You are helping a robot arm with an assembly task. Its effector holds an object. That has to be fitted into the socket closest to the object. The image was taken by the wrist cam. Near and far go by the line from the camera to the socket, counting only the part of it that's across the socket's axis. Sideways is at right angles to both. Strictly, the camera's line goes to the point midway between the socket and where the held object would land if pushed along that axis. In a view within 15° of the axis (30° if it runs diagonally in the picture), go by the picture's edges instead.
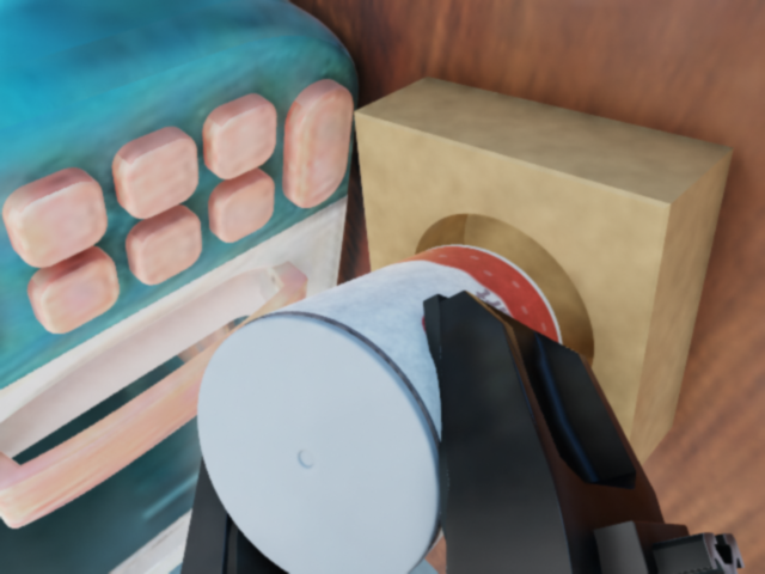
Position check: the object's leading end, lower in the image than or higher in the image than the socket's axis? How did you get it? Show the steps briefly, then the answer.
Leading end at (465, 342), socket at (495, 313)
Gap along the axis ≈ 11.4 mm
Pushed straight in, it lands at (496, 316)
Its miss has a component of 3.2 px toward the bottom of the picture
Scale that way ≈ 4.41 px/mm
Offset = 3.2 / 4.41 = 0.7 mm
Answer: lower
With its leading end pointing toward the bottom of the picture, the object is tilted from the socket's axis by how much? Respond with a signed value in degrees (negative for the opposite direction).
2
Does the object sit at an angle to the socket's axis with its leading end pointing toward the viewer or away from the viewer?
away
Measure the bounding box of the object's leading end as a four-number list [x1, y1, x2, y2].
[379, 244, 564, 436]
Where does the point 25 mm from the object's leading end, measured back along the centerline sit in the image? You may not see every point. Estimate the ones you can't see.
(412, 380)
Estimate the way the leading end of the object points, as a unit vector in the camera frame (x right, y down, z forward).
[0.50, -0.23, 0.83]
